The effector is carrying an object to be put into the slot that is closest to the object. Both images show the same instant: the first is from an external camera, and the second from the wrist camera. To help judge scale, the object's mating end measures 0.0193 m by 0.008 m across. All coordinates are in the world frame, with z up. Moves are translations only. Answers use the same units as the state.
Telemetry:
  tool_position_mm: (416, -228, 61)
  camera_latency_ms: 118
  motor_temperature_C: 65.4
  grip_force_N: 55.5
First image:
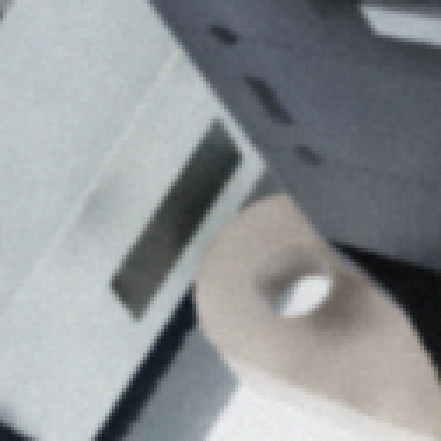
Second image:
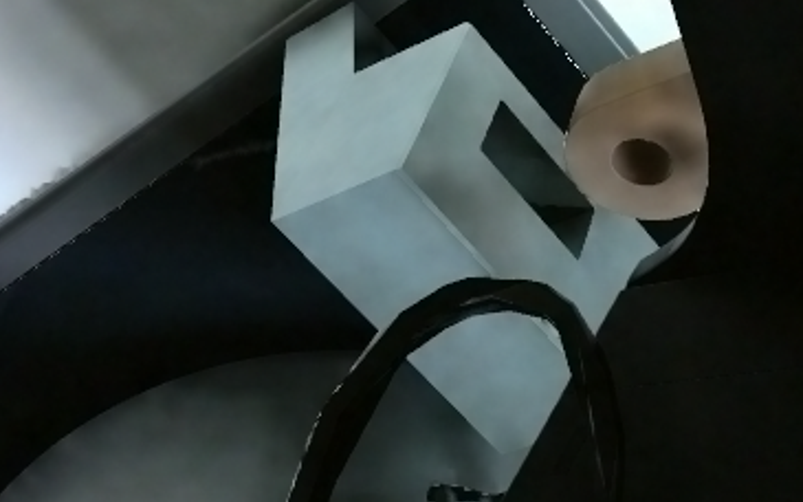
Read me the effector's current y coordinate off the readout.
-228 mm
